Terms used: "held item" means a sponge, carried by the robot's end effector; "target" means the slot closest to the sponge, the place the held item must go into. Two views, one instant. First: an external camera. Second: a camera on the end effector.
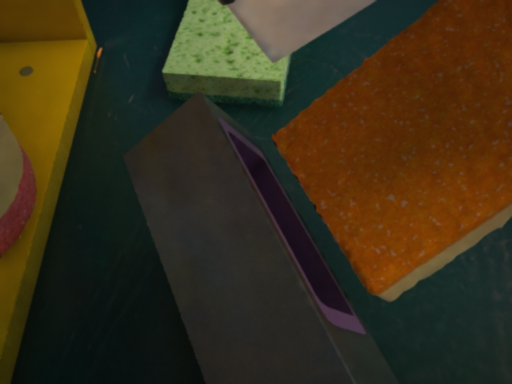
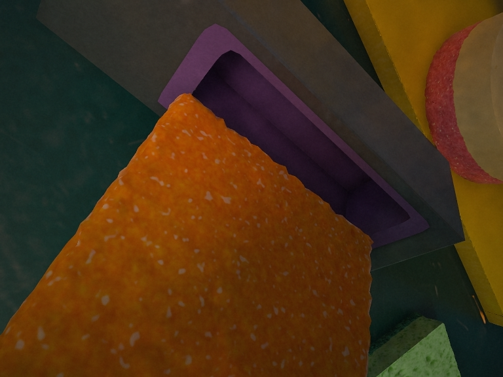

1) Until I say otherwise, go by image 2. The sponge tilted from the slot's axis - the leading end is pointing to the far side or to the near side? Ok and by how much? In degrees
near side, 1°
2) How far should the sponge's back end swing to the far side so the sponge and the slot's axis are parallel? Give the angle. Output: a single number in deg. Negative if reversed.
-1
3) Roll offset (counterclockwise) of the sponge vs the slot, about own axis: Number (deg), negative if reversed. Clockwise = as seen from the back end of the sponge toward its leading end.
2
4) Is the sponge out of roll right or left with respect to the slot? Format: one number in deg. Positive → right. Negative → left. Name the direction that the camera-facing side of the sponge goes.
-2
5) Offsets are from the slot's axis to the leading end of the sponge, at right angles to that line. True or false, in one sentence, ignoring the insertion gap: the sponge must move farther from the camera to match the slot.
False, it must not move farther from the camera.
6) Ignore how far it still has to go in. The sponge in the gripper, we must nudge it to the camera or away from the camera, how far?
To the camera, 2 mm.
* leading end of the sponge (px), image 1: (324, 216)
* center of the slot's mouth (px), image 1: (287, 218)
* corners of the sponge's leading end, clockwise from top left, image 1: (268, 136), (293, 158), (387, 306), (366, 294)
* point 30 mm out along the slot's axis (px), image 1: (358, 165)
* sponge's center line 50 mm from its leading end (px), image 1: (449, 124)
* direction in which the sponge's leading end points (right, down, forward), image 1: [-0.77, 0.60, 0.23]
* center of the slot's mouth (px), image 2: (298, 165)
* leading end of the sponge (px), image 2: (266, 186)
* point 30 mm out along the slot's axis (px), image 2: (279, 243)
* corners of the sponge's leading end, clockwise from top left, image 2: (187, 85), (373, 236), (323, 257), (152, 132)
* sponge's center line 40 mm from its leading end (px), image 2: (224, 316)
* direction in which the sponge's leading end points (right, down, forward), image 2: [0.25, -0.69, 0.67]
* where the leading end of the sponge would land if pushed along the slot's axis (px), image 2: (274, 163)
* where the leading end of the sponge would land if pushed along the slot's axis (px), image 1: (300, 234)
